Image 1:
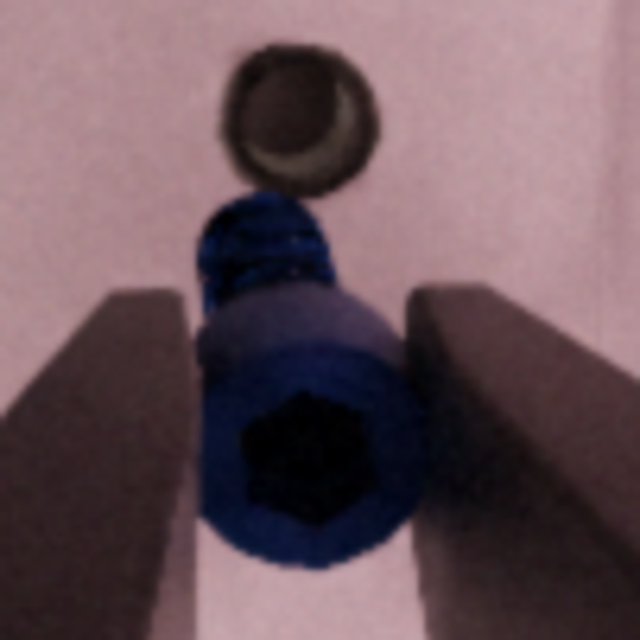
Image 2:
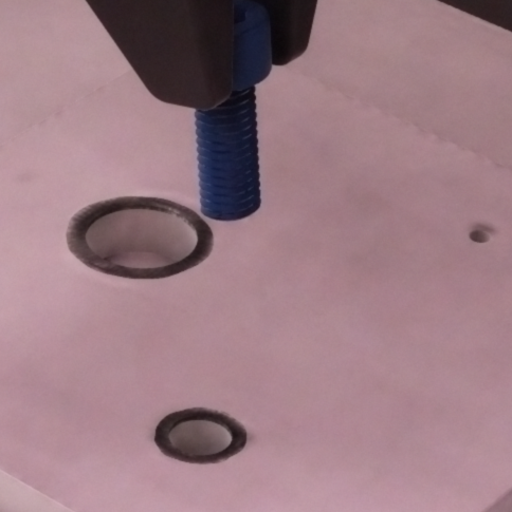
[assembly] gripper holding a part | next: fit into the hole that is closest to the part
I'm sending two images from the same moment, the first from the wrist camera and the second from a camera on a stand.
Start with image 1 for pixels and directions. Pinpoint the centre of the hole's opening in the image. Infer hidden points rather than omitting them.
x=297, y=122
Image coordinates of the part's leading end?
x=260, y=250
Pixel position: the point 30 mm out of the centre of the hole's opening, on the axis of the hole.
x=352, y=205
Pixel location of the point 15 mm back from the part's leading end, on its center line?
x=284, y=350
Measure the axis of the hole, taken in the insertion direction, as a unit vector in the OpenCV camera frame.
[0.01, -0.21, 0.98]
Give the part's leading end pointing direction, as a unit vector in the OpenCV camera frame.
[0.02, -0.34, 0.94]
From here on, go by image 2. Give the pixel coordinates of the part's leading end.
x=230, y=207
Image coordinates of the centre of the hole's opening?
x=200, y=435
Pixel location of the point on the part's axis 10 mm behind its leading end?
x=227, y=141
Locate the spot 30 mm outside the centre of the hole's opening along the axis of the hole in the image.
x=210, y=258
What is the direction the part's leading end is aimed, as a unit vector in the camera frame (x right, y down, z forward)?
[0.06, 0.84, 0.55]
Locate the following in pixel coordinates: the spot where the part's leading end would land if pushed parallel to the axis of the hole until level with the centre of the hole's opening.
x=218, y=409
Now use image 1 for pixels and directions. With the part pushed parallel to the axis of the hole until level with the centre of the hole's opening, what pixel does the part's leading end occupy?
x=217, y=146
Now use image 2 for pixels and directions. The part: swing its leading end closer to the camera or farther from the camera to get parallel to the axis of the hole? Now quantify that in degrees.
5° farther
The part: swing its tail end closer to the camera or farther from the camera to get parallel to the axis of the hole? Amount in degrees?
5° closer
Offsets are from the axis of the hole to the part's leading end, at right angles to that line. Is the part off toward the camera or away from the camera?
away from the camera
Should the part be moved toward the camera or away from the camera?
toward the camera
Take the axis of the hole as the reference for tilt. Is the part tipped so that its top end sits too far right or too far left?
left
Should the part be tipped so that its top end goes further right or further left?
right
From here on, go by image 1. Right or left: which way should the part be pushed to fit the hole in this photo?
It should be pushed to the right.
